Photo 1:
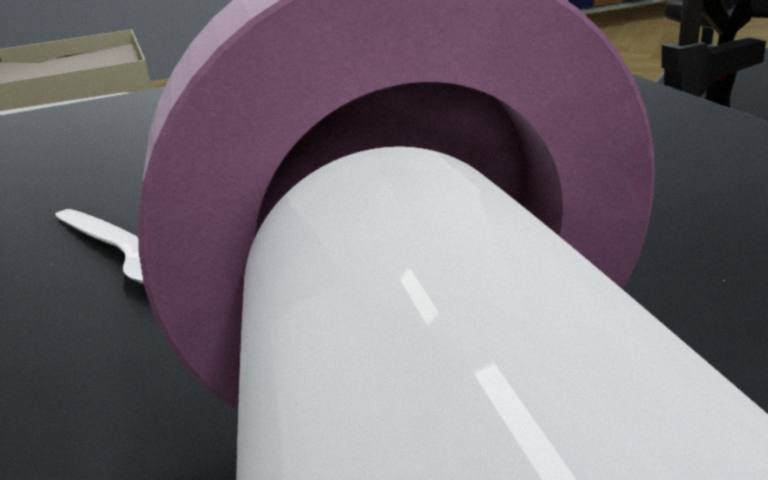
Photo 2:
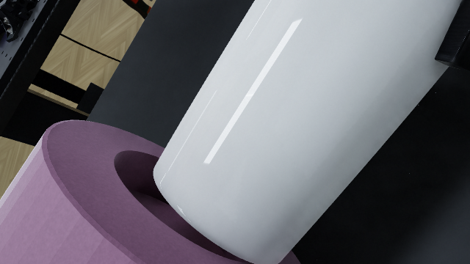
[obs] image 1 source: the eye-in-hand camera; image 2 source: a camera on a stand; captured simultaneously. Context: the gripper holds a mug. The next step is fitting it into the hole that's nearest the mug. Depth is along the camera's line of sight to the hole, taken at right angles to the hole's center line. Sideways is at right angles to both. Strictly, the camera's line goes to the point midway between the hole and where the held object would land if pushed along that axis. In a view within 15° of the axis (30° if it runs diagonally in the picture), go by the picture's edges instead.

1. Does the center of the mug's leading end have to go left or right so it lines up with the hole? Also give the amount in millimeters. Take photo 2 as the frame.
11.6 mm left

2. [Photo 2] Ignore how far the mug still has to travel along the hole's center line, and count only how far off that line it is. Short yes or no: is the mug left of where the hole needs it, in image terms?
No
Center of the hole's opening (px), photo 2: [193, 199]
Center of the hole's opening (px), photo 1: [415, 240]
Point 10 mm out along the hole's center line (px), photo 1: [427, 259]
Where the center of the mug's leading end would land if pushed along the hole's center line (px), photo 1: [384, 274]
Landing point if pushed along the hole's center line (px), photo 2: [215, 213]
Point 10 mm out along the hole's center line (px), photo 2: [206, 181]

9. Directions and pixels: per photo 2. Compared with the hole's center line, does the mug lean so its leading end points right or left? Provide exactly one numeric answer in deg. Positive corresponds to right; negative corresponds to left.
-1
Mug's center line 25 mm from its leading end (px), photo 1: [412, 334]
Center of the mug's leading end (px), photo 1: [385, 277]

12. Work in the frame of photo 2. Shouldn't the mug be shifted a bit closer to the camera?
Yes

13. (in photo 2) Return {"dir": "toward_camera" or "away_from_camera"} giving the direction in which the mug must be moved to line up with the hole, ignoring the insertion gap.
{"dir": "toward_camera"}
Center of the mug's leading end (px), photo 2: [217, 211]
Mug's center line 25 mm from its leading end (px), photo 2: [249, 166]

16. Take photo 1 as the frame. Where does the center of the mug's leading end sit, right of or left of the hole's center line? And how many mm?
10.8 mm left

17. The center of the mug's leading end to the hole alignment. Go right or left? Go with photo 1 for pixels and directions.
Right
